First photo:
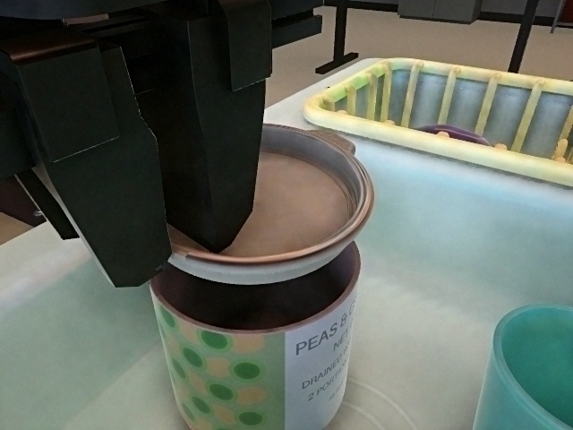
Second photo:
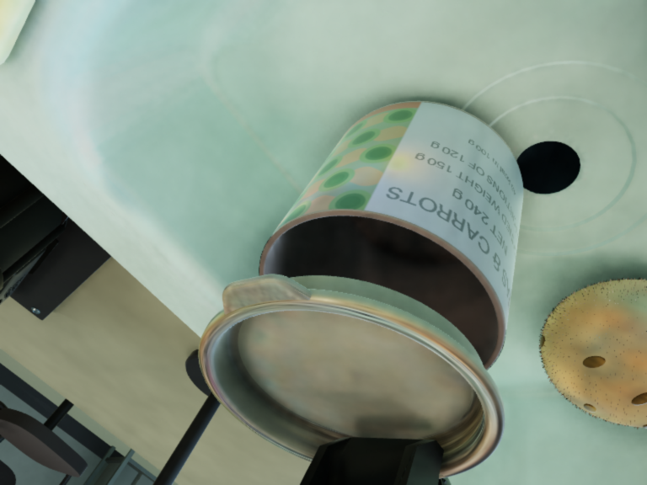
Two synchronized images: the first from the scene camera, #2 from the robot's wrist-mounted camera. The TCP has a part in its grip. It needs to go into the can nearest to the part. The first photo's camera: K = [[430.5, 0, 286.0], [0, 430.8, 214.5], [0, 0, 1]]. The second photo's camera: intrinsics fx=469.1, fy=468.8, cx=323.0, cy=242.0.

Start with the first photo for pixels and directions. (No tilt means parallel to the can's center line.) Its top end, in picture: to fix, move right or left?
left
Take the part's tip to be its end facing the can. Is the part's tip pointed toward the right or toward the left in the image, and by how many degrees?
Toward the left, 2°
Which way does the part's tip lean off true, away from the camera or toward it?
Away
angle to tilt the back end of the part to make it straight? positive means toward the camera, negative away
-6°
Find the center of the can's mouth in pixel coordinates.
(255, 253)
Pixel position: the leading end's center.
(251, 206)
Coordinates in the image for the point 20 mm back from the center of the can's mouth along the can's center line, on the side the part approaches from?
(252, 195)
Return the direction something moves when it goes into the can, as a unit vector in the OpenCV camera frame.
[0.00, 0.83, 0.55]
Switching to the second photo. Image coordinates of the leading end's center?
(350, 369)
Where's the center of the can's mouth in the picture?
(371, 313)
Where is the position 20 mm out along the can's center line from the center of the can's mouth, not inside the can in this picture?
(344, 379)
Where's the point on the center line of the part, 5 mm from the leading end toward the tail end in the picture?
(344, 388)
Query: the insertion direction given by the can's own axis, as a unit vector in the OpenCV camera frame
[0.37, -0.62, 0.69]
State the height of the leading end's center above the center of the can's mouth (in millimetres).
17 mm
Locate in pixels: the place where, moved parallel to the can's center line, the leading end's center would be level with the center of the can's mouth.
(371, 314)
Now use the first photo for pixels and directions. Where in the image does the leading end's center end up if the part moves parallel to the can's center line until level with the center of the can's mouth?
(254, 253)
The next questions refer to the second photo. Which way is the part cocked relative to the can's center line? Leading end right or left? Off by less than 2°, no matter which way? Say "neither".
left
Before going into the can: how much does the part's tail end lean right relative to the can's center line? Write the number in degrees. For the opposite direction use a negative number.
6
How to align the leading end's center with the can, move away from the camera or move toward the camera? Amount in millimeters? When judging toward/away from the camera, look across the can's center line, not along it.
0 mm
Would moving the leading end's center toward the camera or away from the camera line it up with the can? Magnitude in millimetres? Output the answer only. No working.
0 mm
